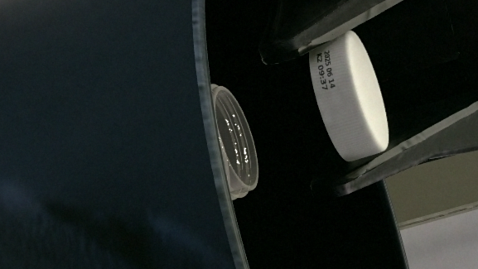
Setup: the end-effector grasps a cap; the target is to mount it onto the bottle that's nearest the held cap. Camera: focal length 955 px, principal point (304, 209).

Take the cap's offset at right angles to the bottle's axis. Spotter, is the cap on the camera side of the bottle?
No
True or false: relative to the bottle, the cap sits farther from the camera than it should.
True
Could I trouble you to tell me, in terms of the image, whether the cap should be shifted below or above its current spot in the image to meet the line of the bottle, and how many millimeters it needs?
Below, 2 mm
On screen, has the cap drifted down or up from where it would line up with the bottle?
Up
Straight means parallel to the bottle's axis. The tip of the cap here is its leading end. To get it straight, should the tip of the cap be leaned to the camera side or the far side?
Lean it 2° to the camera side.
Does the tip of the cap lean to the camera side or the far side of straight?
It leans to the far side, by 2°.
